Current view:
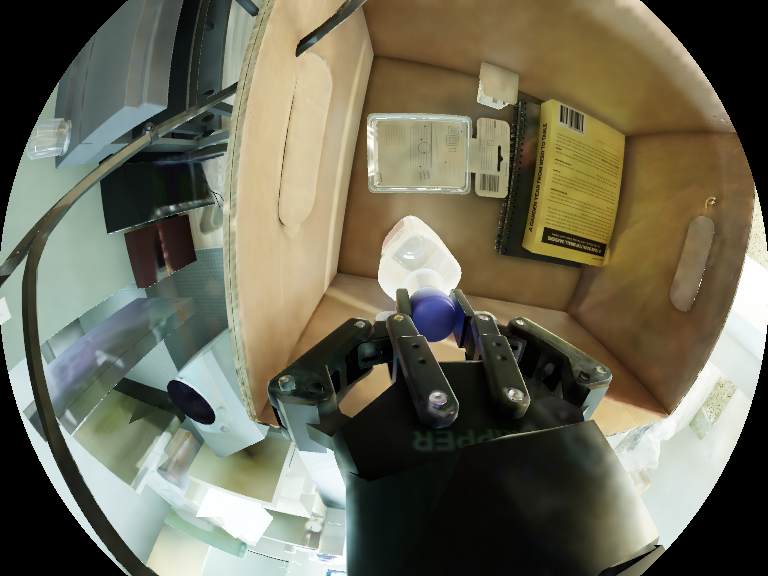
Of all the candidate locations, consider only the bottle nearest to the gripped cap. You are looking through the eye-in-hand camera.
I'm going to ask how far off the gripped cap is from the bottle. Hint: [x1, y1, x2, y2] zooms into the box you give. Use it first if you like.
[380, 270, 480, 370]
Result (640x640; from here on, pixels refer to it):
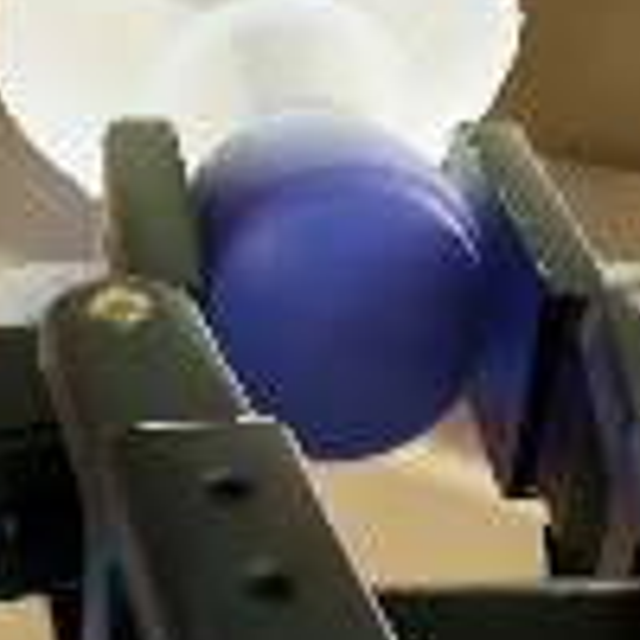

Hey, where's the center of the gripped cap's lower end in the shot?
(308, 249)

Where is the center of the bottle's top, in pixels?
(297, 194)

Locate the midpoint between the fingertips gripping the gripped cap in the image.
(307, 205)

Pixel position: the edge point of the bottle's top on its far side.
(319, 285)

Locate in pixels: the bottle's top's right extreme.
(401, 168)

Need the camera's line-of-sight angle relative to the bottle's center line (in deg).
26°

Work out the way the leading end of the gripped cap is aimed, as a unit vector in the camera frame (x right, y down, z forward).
[0.01, -0.23, 0.97]

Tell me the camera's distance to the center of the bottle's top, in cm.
18.4 cm

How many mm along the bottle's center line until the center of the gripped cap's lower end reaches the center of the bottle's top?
14 mm

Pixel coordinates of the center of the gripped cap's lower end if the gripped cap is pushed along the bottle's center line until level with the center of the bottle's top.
(293, 189)

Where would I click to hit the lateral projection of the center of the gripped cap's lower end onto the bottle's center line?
(312, 254)

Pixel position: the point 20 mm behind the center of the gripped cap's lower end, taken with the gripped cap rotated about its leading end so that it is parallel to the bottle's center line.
(332, 351)

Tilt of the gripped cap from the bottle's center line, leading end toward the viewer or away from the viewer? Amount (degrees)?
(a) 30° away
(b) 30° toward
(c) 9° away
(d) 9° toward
c

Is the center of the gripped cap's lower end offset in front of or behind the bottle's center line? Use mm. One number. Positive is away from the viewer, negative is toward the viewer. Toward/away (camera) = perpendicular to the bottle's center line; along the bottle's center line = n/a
-1
